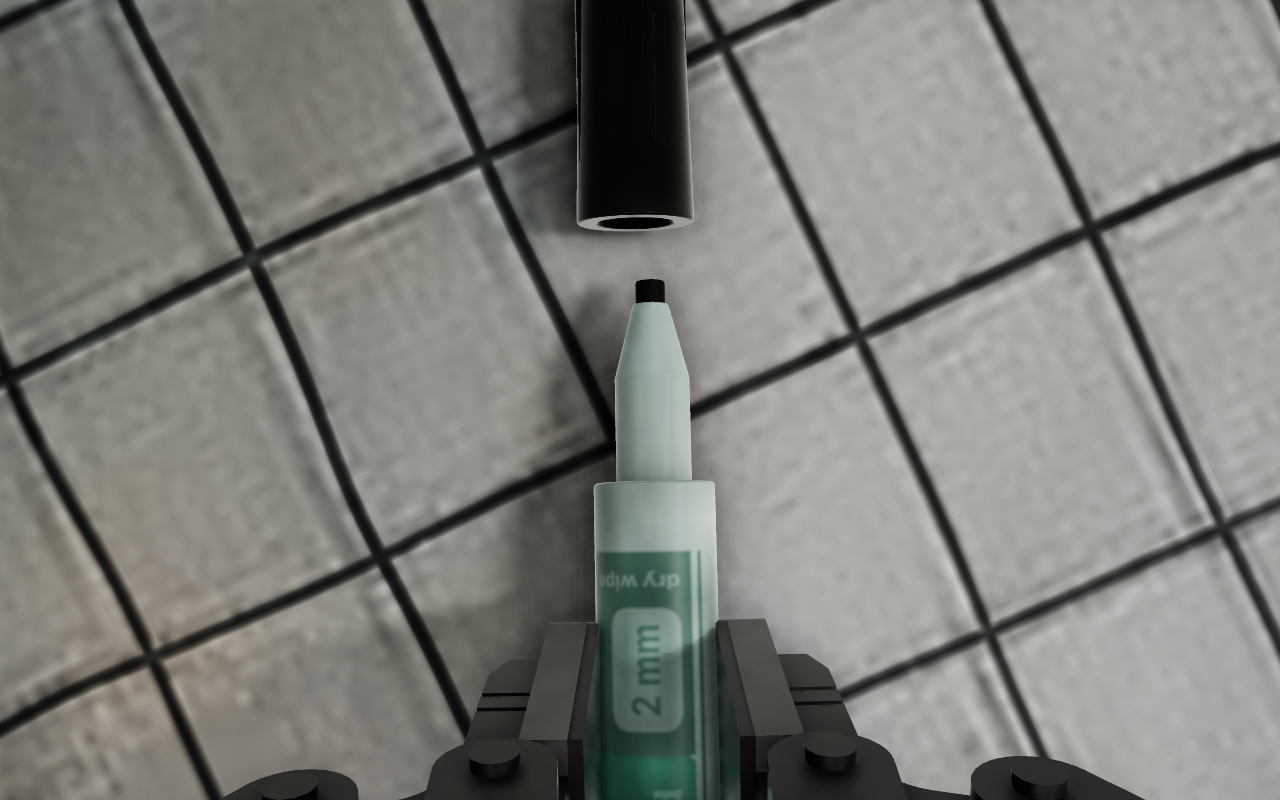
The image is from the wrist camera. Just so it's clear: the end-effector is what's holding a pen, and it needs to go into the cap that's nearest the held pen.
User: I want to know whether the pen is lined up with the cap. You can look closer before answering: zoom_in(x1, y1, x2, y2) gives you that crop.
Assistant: zoom_in(490, 120, 880, 510)
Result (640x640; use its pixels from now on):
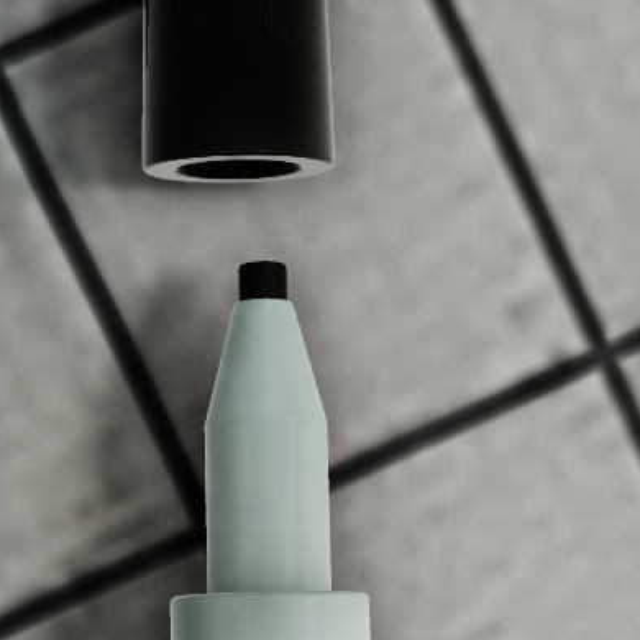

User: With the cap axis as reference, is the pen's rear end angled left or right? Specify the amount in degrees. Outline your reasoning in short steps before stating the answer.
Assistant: Leading end at [262, 265]
20 mm back along its center line: [267, 507]
If it were straight, that would be at [267, 508]
The difference has a component of 0.3 px left
At about 12.2 px/mm, that's 0.3 / 12.2 = 0.0 mm
Its rear end leans asin(0.0 / 20) = 0° that way
So: 0°

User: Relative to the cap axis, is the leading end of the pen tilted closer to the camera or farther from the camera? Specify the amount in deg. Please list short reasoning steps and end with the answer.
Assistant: If it were straight, the pen would be seen about 84° from end-on
It's seen about 78° from end-on
Its rear end leans 84 - 78 = 6° closer to the camera, so its leading end points farther from the camera
So: 6° farther

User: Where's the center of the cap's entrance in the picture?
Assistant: [238, 169]

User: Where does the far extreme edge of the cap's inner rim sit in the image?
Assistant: [239, 178]

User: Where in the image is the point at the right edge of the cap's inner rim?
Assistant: [300, 168]

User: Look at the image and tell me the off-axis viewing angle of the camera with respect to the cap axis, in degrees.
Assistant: 82

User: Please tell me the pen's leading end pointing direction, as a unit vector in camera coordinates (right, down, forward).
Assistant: [-0.02, -0.99, 0.11]

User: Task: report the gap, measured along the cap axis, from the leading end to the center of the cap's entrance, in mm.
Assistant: 8.0

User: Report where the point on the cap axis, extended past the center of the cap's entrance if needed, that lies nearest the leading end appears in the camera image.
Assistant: [240, 266]

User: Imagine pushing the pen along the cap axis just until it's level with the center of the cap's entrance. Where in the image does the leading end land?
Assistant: [260, 169]

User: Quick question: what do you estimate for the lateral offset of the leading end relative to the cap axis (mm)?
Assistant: 1.8
